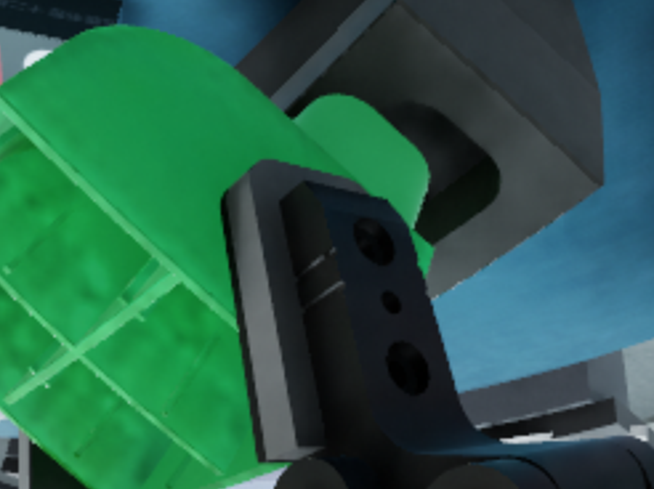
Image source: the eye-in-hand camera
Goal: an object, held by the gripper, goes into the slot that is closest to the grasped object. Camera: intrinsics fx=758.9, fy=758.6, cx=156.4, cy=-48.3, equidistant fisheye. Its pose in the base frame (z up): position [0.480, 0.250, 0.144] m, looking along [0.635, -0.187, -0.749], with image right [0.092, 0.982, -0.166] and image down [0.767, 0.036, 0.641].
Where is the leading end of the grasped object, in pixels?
(295, 210)
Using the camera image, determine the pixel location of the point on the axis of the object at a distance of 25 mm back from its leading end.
(247, 288)
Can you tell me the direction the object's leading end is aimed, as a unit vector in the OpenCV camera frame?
[0.48, -0.29, 0.83]
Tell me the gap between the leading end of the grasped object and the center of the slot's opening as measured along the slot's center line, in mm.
4.7
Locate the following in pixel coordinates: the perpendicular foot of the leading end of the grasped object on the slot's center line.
(356, 231)
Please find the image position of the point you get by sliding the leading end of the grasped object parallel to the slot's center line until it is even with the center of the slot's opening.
(303, 196)
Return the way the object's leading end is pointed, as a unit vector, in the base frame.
[0.35, 0.30, -0.89]
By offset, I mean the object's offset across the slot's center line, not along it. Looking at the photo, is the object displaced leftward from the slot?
Yes
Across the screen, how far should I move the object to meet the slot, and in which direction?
12.8 mm to the right
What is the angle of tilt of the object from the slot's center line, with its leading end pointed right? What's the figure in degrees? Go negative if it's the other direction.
2
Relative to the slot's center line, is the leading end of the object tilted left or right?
Right
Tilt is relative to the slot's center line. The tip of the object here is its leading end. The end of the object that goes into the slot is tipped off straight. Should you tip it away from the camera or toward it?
toward
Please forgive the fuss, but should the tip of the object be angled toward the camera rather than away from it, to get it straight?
Yes
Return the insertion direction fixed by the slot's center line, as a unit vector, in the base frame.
[0.30, 0.29, -0.91]
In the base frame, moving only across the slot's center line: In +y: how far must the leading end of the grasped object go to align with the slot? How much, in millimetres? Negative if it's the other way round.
12.2
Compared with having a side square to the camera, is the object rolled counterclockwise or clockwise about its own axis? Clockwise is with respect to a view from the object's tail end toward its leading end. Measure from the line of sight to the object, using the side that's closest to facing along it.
Clockwise
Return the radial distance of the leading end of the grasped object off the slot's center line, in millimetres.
12.9
